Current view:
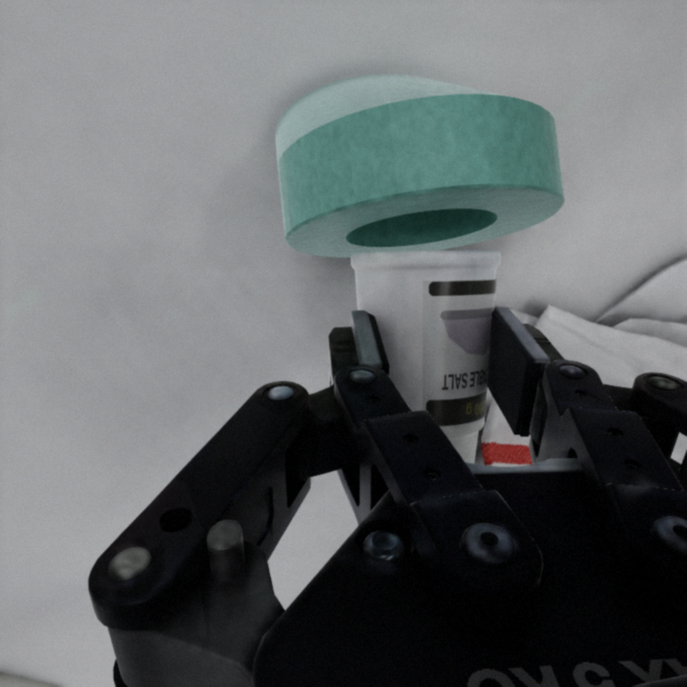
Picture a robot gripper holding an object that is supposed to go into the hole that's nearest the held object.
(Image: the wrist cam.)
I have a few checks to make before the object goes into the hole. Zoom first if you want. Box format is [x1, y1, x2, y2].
[280, 160, 580, 460]
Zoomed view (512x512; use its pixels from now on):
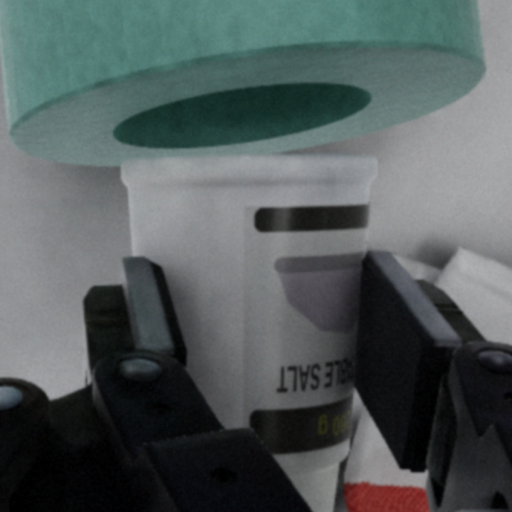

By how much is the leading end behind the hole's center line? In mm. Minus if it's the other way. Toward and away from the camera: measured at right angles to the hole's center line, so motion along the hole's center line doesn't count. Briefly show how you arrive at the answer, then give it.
Leading end at (247, 155), hole at (239, 119)
Gap along the axis ≈ 6.4 mm
Pushed straight in, it lands at (243, 119)
Its miss has a component of 0.3 px away from the viewer
Scale that way ≈ 1.19 px/mm
Offset = 0.3 / 1.19 = 0.3 mm
So: 0.3

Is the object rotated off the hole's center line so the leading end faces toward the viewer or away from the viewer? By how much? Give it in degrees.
9° toward

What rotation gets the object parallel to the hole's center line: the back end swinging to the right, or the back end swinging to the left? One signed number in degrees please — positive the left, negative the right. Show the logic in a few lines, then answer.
Leading end at (247, 155)
30 mm back along its center line: (244, 324)
If it were straight, that would be at (265, 325)
The difference has a component of 21.4 px to the left
At about 5.69 px/mm, that's 21.4 / 5.69 = 3.8 mm
Its back end leans asin(3.8 / 30) = 7° that way, so its leading end points to the right
So: -7

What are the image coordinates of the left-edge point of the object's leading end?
(121, 156)

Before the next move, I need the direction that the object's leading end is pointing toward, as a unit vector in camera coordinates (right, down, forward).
[-0.01, -0.99, -0.15]
